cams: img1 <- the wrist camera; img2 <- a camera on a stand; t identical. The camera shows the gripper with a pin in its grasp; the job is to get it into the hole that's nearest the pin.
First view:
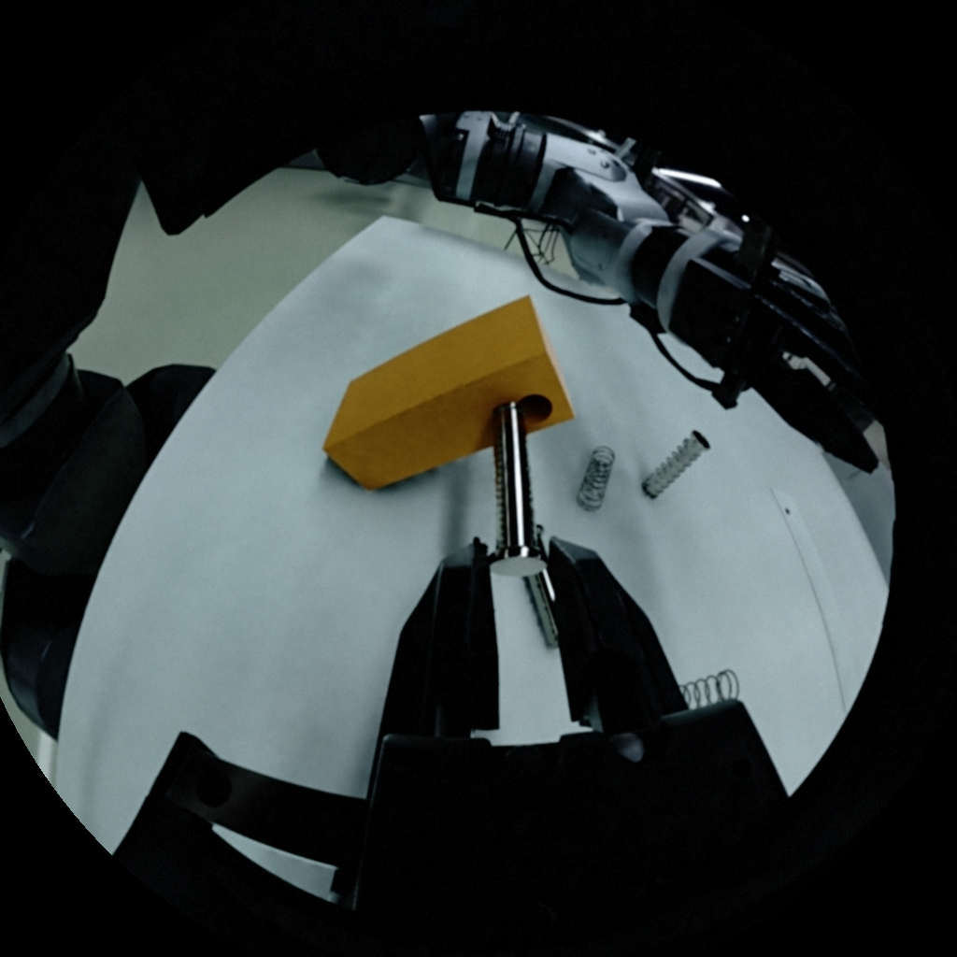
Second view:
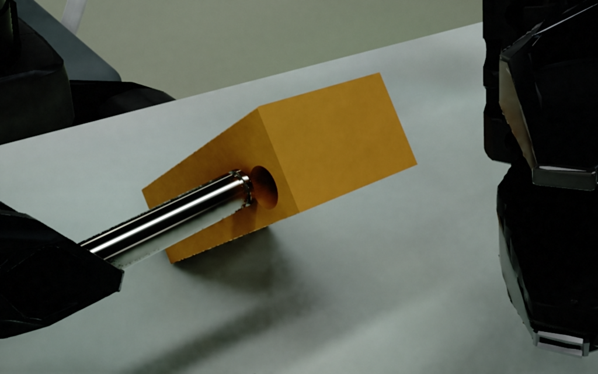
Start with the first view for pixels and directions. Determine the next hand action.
Tilt the pin's tail end 6 degrees towards the camera, pivoting on its leading end. Shift the pin 9.4 mm right. Then guide it straight in.
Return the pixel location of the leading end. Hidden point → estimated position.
(508, 413)
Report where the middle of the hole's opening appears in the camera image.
(533, 409)
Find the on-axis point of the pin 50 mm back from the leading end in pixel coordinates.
(516, 541)
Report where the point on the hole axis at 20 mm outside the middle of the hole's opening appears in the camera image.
(540, 448)
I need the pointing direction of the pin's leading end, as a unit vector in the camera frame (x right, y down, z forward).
[0.00, -0.83, 0.55]
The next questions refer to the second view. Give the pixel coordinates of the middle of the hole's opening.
(263, 187)
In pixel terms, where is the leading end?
(244, 186)
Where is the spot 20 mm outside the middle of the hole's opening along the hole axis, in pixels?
(207, 208)
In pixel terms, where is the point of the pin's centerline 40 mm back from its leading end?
(130, 242)
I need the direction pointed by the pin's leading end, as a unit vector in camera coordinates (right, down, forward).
[0.75, -0.39, 0.53]
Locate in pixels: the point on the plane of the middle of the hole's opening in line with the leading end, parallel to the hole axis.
(246, 185)
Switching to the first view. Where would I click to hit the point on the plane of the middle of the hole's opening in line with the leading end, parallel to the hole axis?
(508, 411)
